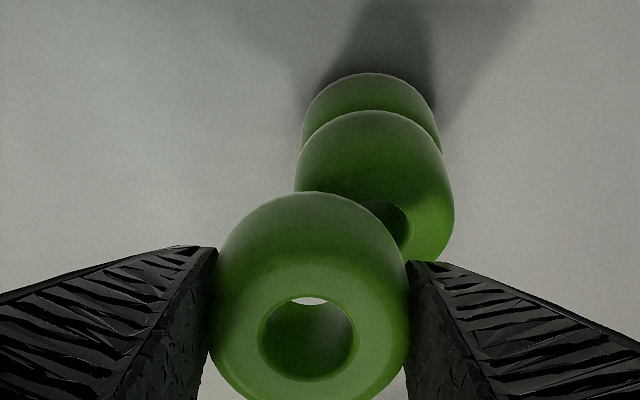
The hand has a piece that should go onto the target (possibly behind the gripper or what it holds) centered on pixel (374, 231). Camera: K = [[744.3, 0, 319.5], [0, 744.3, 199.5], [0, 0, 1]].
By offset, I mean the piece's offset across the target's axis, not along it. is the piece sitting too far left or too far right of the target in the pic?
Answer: too far left
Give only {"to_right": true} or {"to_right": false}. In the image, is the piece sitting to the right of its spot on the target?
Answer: {"to_right": false}
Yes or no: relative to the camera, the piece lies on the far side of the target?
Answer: No
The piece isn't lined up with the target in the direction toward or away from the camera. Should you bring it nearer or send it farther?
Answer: Farther
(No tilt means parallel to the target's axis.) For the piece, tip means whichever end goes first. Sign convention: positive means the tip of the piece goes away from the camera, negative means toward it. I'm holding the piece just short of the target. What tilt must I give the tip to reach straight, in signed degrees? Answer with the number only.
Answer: -12.6
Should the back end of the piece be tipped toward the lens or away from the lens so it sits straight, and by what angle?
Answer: Away from the lens, 12.6°
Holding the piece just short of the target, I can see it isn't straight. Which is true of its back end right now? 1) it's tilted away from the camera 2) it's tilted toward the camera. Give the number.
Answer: 2
